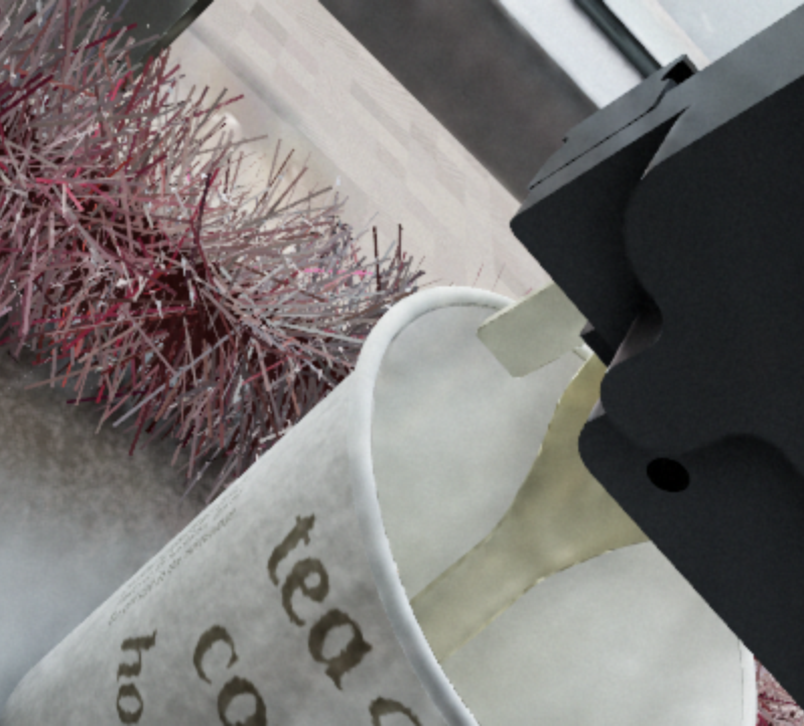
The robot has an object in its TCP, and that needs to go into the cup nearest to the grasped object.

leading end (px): (498, 350)
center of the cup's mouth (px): (571, 542)
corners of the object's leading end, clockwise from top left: (481, 319), (524, 368), (516, 381), (472, 332)
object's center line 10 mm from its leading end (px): (546, 324)
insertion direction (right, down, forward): [-0.70, 0.48, 0.53]
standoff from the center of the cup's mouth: 9 mm
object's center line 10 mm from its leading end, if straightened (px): (550, 316)
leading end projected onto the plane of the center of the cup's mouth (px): (452, 381)
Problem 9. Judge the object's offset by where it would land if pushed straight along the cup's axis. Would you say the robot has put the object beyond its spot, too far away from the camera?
No
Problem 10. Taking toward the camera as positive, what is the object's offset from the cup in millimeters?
5 mm
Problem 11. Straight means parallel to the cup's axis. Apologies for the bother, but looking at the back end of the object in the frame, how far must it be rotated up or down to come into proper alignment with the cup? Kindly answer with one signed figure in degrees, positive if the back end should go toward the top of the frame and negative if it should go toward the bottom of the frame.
+5°
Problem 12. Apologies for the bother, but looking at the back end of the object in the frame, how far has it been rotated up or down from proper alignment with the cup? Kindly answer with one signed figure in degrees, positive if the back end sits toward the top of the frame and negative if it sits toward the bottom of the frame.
-5°
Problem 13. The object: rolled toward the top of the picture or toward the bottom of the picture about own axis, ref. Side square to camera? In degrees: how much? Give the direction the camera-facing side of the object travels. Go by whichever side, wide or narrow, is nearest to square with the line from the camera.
18° down
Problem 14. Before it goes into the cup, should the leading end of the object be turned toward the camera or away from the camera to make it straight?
toward
